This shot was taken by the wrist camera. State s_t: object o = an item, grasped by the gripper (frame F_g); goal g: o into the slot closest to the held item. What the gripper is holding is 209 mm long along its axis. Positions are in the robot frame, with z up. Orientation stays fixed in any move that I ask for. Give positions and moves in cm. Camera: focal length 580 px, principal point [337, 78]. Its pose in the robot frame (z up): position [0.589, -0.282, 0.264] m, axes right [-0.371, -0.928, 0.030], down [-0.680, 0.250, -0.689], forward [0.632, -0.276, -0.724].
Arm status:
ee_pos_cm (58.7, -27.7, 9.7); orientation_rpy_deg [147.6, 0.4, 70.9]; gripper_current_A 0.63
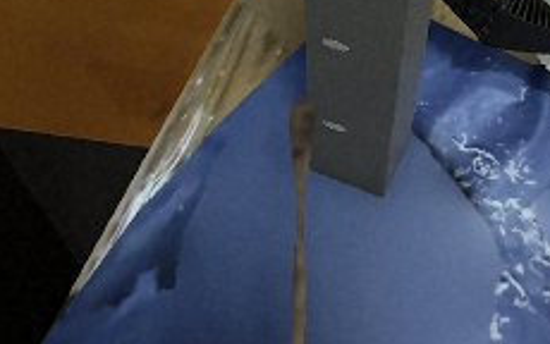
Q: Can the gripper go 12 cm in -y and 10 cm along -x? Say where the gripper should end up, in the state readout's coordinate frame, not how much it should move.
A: (48.7, -39.7, 9.7)
